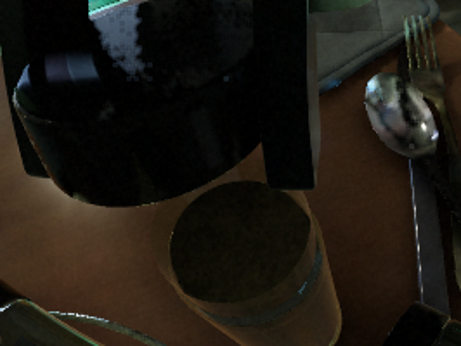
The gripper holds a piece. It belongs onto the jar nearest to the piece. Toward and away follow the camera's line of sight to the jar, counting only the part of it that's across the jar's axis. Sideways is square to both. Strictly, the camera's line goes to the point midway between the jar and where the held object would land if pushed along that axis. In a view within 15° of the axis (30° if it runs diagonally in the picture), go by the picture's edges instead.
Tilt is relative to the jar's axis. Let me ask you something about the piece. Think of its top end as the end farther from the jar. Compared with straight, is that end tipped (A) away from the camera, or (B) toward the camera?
A
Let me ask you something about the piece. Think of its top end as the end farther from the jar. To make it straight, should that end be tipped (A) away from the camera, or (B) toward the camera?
B
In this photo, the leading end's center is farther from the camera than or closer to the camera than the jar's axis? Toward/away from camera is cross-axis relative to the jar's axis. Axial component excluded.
farther
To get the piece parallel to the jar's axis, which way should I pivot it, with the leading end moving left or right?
right
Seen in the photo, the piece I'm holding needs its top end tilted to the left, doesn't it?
Yes
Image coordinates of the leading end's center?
[156, 113]
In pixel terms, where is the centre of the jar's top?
[237, 240]
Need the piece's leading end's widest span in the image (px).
244
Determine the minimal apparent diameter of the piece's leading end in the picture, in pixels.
139
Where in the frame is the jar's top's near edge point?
[276, 297]
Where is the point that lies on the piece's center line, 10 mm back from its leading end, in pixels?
[140, 62]
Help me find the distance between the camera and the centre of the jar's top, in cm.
10.5 cm
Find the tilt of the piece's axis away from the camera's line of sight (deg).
59
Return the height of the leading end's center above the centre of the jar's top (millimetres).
45.0
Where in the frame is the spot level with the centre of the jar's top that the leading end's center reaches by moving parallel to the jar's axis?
[225, 235]
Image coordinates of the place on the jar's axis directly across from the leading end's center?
[170, 118]
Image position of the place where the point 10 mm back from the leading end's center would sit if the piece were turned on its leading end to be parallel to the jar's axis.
[135, 68]
